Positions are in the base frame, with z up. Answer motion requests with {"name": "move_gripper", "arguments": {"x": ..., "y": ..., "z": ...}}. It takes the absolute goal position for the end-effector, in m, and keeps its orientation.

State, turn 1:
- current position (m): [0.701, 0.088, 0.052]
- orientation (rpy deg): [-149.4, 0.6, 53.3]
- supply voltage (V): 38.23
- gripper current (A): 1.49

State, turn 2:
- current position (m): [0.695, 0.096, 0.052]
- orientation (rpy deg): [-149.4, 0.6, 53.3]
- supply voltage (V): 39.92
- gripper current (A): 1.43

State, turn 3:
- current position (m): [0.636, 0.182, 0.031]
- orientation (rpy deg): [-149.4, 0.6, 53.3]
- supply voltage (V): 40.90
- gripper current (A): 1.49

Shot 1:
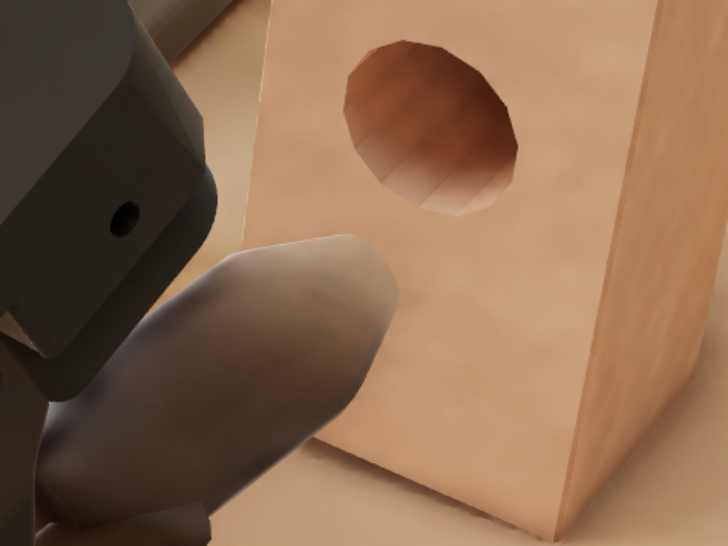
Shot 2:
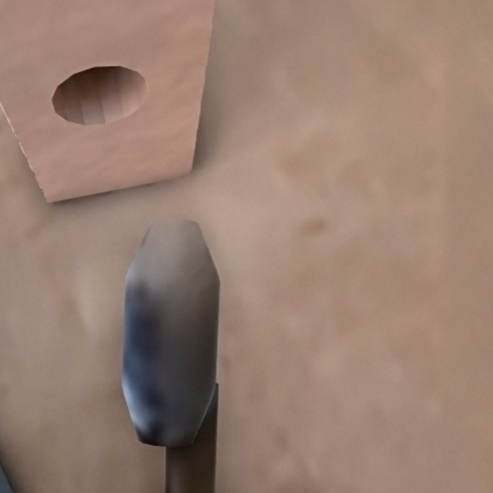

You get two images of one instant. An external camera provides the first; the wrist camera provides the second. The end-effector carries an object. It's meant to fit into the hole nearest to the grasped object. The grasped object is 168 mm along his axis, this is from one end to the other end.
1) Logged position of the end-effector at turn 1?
[0.701, 0.088, 0.052]
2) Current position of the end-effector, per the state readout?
[0.636, 0.182, 0.031]
